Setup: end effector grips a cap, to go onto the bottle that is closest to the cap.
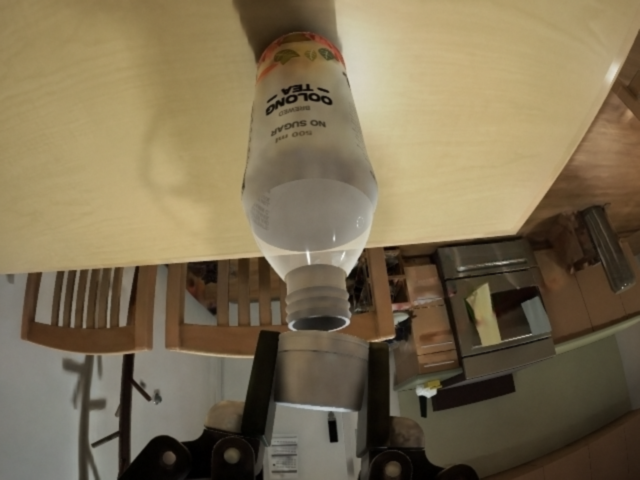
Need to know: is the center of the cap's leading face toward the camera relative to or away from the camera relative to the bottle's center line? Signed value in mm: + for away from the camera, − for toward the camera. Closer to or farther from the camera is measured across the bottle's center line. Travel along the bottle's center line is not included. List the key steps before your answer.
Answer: Leading end at [323, 343], bottle at [319, 324]
Gap along the axis ≈ 11.1 mm
Pushed straight on, it lands at [321, 313]
Its miss has a component of 11.0 px toward the camera
Scale that way ≈ 0.78 px/mm
Offset = 11.0 / 0.78 = 14.1 mm
Final answer: -14.1

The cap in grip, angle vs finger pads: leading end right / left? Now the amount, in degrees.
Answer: 0°

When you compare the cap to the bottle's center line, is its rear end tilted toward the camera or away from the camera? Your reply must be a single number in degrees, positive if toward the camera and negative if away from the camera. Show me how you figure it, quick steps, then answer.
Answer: If it were straight, the cap would be seen about 77° from end-on
It's seen about 76° from end-on
Its rear end leans 77 - 76 = 1° toward the camera, so its leading end points away from the camera
Final answer: 1

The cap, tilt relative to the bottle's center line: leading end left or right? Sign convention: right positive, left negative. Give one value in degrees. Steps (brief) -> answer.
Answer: Leading end at [323, 343]
20 mm back along its center line: [318, 399]
If it were straight, that would be at [328, 399]
The difference has a component of 10.1 px left
At about 2.99 px/mm, that's 10.1 / 2.99 = 3.4 mm
Its rear end leans asin(3.4 / 20) = 10° that way, so its leading end points right
Final answer: 10

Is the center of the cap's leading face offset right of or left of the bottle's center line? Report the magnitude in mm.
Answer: right, 1.2 mm
